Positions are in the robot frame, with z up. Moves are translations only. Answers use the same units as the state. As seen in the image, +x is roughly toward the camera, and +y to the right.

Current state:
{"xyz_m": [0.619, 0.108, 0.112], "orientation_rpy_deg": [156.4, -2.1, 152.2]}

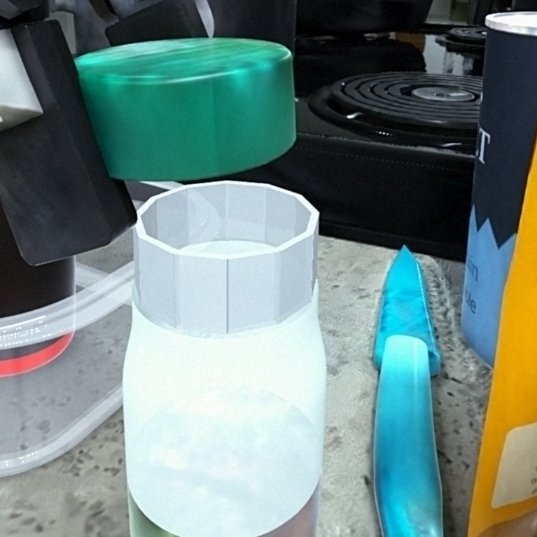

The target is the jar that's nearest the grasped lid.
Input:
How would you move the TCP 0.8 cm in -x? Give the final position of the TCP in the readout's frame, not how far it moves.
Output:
[0.611, 0.108, 0.112]
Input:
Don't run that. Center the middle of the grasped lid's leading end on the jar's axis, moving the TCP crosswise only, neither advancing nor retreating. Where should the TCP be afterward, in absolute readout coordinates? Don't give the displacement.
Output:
[0.621, 0.115, 0.112]
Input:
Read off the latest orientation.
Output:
[156.4, -2.1, 152.2]
